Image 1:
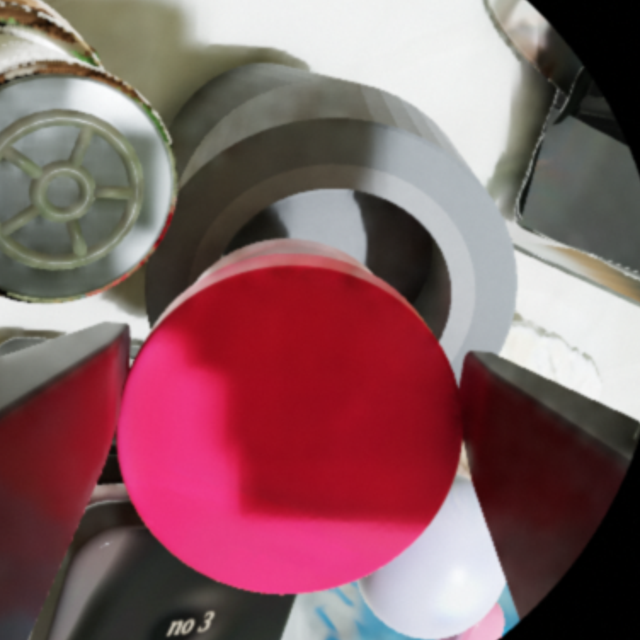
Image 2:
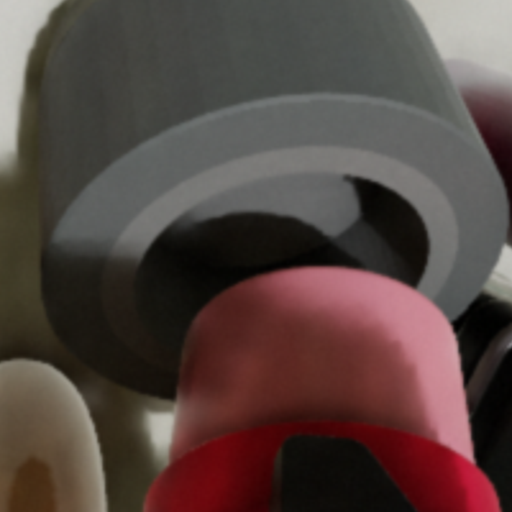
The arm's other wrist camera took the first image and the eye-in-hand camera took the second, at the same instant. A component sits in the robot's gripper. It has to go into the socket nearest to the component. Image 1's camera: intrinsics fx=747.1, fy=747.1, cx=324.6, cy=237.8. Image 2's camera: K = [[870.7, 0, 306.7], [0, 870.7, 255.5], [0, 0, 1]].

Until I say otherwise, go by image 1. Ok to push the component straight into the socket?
Not yet. Swing the component's tail end 2.1 degrees to the left and 12.9 degrees away from the viewer, pivoting on its leading end. Move the component 0.0099 m to the right and 0.0063 m toward the viewer. Then push it straight in.

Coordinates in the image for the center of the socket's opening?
(332, 302)

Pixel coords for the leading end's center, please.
(288, 350)

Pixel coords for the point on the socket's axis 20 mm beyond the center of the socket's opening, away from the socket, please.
(336, 348)

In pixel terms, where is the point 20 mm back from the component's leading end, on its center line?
(289, 384)

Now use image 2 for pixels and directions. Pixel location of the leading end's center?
(320, 356)

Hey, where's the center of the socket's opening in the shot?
(285, 281)

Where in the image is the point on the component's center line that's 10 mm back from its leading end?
(320, 402)

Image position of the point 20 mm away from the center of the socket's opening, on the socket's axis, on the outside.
(308, 375)

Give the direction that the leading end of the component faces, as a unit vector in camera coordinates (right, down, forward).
[0.01, -0.72, 0.70]

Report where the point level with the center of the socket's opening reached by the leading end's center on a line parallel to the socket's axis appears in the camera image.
(308, 313)

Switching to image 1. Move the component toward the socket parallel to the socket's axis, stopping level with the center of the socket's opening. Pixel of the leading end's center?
(288, 328)
